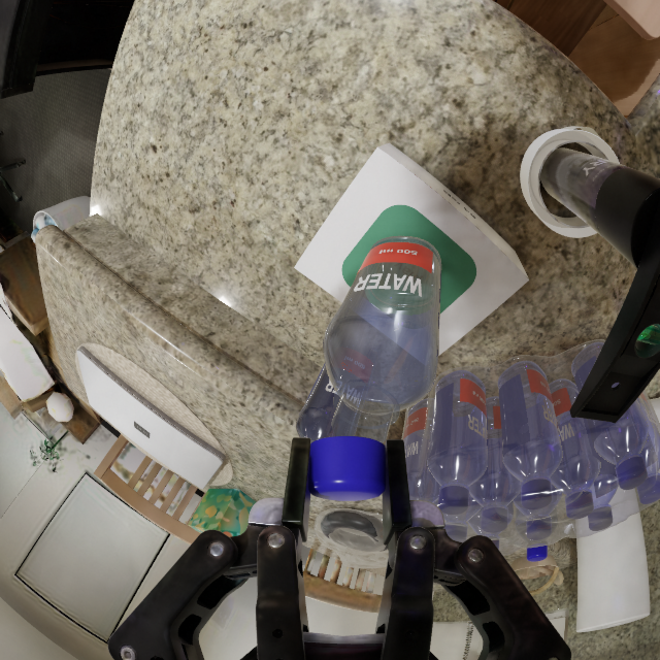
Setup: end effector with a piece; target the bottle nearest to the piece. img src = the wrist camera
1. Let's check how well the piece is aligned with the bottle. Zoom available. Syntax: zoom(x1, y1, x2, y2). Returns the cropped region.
zoom(290, 410, 430, 550)
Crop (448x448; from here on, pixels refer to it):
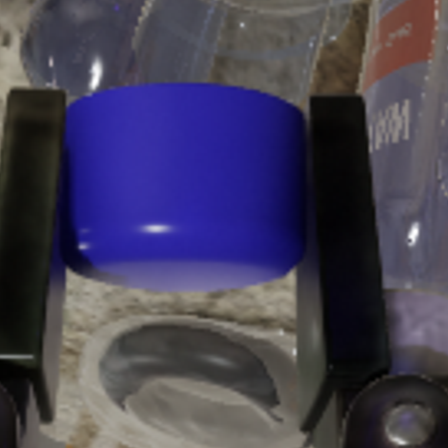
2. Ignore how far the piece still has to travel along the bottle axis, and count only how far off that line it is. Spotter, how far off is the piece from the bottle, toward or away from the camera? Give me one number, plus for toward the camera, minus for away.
+4 mm
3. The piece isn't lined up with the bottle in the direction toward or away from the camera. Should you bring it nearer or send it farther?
Farther
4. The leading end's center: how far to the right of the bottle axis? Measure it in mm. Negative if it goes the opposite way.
-2
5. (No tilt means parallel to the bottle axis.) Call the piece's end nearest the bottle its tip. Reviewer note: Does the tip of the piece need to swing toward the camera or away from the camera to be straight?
The tip needs to swing 13° away from the camera.
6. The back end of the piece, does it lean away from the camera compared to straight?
Yes
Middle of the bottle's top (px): (218, 66)
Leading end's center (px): (182, 123)
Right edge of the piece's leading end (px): (303, 125)
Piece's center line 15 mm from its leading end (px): (180, 238)
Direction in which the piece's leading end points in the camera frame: [0.04, -0.78, 0.62]
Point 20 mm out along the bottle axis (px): (178, 189)
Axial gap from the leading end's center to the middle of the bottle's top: 13 mm
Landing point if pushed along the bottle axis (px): (208, 46)
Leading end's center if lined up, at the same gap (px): (194, 141)
